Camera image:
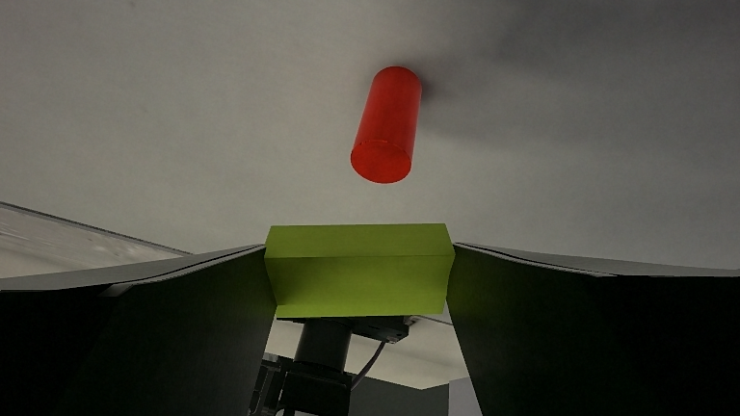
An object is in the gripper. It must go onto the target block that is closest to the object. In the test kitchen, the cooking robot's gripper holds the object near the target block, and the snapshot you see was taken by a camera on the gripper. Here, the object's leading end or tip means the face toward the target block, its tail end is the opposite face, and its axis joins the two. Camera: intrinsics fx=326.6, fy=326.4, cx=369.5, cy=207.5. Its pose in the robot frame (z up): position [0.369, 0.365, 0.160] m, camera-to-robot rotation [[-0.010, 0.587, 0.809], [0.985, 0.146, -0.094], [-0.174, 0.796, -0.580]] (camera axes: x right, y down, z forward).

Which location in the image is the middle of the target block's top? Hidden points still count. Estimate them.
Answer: (380, 163)

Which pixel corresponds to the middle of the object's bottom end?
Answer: (359, 255)

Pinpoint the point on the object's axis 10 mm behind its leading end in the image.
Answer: (359, 280)

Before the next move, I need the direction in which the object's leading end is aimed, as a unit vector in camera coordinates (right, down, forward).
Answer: [-0.03, -0.60, 0.80]

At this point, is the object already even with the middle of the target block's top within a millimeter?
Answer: no

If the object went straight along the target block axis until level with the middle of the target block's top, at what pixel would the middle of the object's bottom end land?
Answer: (380, 157)

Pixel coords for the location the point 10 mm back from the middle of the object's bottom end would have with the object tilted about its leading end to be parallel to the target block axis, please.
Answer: (352, 285)

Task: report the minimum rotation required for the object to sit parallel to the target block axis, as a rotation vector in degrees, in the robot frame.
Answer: [11, 18, 0]

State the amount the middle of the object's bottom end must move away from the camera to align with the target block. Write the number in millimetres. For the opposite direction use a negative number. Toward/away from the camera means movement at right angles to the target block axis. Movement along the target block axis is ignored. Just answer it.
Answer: 4

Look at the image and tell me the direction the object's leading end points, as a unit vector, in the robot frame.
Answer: [0.30, -0.19, -0.93]

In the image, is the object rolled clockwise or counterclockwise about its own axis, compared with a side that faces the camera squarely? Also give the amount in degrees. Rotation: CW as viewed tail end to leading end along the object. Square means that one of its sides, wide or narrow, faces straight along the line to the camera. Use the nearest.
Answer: 1° counterclockwise

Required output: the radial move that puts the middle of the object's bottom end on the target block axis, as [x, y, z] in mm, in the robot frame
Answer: [3.8, -0.1, 0.0]

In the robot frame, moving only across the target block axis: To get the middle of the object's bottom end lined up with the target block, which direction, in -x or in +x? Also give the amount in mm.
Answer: 4 mm +x

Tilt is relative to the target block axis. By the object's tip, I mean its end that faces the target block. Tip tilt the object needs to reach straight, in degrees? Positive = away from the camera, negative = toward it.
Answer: -19°

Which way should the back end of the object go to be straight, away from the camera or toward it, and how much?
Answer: Away from the camera, 19 degrees.
